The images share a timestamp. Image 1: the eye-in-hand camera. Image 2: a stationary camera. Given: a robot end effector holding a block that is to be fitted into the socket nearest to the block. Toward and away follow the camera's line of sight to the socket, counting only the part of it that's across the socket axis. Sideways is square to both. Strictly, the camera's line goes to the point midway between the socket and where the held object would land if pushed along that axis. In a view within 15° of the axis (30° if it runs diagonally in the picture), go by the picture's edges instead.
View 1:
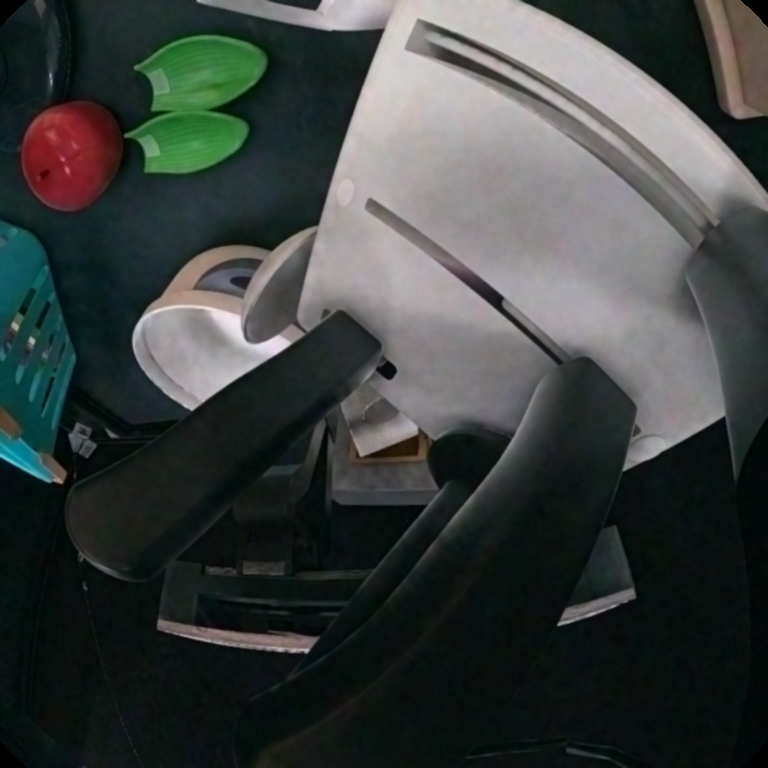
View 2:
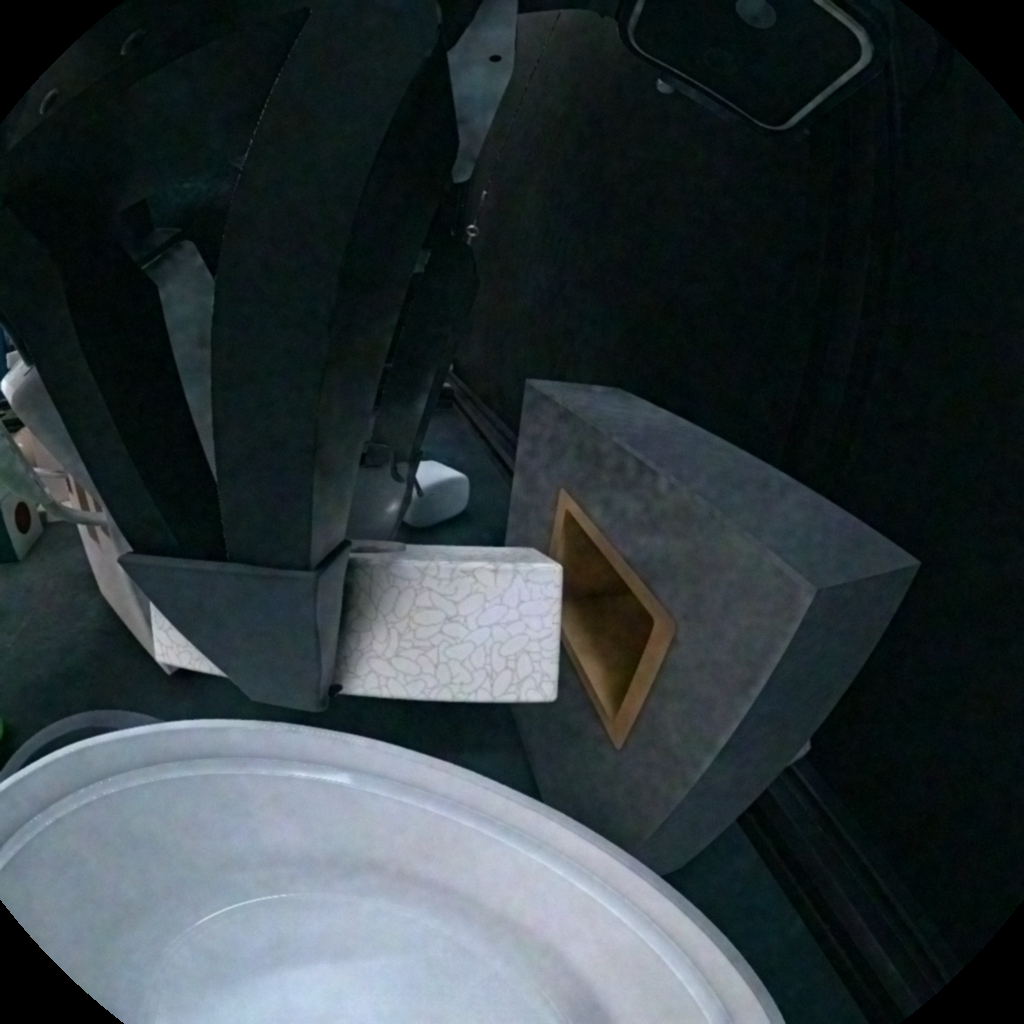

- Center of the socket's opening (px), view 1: (387, 437)
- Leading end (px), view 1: (383, 430)
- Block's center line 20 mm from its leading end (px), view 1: (378, 410)
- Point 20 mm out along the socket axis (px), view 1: (375, 420)
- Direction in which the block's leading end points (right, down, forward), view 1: [0.12, 0.62, 0.78]
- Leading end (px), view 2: (545, 612)
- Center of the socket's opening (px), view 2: (589, 608)
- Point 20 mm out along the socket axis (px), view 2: (481, 617)
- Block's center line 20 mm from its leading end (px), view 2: (431, 610)
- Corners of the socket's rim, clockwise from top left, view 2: (566, 507), (655, 621), (612, 724), (548, 600)
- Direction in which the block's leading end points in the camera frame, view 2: [1.00, 0.03, 0.06]
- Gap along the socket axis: 9 mm
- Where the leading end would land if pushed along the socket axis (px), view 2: (588, 608)
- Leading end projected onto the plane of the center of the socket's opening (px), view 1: (388, 437)
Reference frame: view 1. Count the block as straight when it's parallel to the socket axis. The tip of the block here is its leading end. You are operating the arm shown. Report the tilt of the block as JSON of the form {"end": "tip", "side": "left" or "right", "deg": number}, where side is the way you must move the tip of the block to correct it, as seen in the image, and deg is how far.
{"end": "tip", "side": "right", "deg": 12}
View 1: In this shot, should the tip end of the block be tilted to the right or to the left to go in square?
It should be tilted to the right.
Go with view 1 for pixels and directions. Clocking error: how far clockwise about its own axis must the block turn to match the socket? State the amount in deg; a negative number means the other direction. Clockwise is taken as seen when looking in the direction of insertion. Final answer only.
27
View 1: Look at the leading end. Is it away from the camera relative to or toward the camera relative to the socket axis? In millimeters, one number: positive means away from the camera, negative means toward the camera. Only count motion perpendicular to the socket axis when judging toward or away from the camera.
0
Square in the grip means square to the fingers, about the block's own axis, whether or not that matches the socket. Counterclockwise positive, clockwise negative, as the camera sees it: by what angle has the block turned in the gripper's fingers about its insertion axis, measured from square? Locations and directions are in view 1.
18°
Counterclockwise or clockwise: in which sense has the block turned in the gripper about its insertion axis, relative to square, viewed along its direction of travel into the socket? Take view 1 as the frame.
Counterclockwise
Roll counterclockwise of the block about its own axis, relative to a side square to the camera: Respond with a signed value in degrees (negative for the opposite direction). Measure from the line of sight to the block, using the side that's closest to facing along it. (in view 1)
10
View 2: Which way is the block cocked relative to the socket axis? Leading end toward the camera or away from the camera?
Toward
